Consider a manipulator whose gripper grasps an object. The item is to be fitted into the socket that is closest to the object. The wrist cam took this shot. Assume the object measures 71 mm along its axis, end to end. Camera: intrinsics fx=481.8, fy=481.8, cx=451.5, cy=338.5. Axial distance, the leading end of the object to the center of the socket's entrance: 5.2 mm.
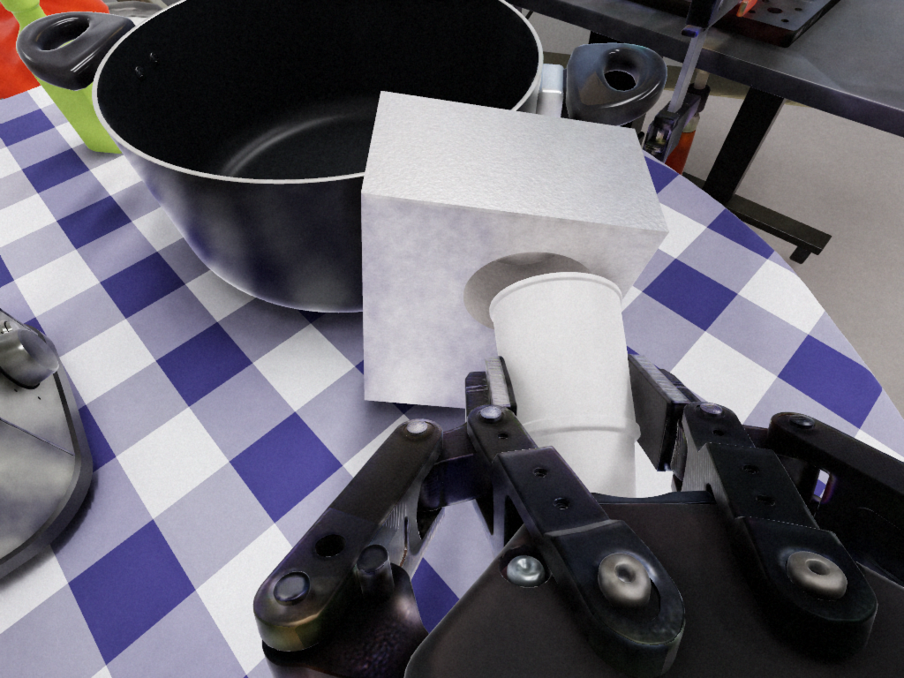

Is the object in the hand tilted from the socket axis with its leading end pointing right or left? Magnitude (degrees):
0°
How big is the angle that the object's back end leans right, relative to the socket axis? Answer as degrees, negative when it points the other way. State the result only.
0
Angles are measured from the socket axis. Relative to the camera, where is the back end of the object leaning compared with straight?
Away from the camera
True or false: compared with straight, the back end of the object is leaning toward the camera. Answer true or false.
false
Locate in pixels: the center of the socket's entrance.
(529, 297)
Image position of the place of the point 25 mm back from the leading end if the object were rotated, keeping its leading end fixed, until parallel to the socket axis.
(561, 365)
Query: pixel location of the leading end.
(554, 305)
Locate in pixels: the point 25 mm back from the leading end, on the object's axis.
(562, 371)
